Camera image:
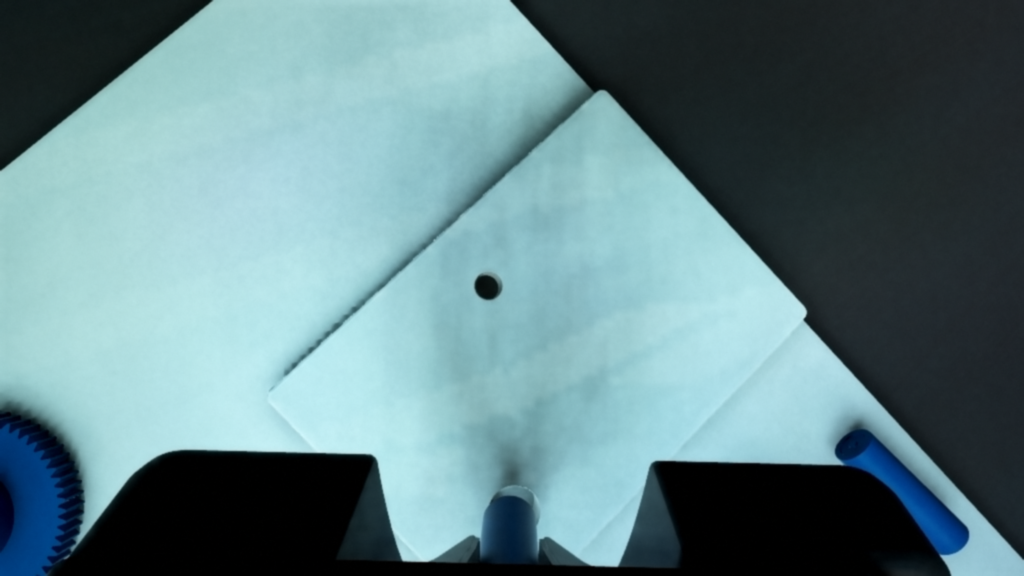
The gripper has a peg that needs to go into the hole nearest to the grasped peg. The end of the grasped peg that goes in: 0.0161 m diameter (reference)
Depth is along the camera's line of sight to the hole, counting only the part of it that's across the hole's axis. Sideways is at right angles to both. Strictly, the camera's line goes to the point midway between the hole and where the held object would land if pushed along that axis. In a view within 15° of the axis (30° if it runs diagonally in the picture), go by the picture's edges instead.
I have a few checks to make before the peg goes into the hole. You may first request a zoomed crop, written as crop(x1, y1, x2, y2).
crop(430, 426, 580, 576)
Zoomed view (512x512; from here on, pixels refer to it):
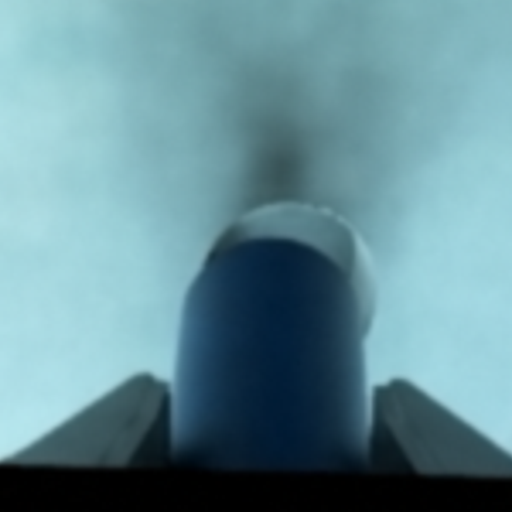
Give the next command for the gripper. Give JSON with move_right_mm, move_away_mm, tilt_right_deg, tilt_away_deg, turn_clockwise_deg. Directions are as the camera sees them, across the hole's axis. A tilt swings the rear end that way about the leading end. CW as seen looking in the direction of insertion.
{"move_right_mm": 2.3, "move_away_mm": 1.7, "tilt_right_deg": 8, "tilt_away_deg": -3, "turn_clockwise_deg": 0}
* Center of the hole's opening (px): (287, 294)
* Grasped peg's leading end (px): (271, 324)
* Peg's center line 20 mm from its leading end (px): (269, 430)
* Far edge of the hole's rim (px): (318, 380)
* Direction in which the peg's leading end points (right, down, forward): [0.00, -0.04, 1.00]
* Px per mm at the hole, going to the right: 10.8
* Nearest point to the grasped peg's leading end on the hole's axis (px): (302, 332)
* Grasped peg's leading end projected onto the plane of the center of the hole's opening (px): (258, 287)
